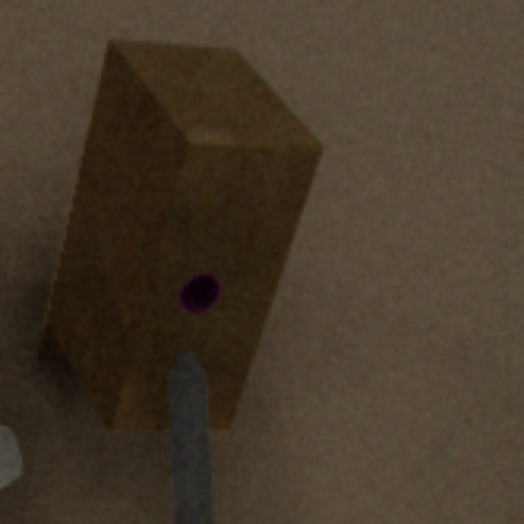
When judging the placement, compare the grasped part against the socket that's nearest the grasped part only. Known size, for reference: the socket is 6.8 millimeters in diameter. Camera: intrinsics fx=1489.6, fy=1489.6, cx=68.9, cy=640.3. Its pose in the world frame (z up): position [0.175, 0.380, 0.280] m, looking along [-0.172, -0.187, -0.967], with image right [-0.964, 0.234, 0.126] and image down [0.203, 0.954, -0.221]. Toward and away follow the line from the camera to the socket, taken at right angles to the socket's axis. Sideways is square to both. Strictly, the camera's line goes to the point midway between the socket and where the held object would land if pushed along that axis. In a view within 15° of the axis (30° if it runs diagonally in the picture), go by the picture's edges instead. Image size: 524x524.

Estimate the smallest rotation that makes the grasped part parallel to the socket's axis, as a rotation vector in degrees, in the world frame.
[2, -10, 16]

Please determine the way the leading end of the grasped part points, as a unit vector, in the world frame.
[-0.29, -0.83, -0.48]

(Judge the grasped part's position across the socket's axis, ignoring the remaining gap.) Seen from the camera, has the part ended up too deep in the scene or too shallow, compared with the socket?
Too deep

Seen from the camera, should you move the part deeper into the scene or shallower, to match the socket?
Shallower

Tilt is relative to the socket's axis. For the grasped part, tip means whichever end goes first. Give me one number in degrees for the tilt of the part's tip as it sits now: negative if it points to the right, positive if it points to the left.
-18°

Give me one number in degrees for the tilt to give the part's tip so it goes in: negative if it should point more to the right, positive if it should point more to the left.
+18°

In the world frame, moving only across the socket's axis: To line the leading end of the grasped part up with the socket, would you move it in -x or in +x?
-x
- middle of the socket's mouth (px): [199, 293]
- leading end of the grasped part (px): [186, 354]
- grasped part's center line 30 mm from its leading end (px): [191, 479]
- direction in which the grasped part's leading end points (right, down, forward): [0.03, -0.74, 0.67]
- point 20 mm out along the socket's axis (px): [247, 362]
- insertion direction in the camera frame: [-0.31, -0.68, 0.66]
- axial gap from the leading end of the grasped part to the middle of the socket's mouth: 8.9 mm
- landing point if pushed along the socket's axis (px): [166, 324]
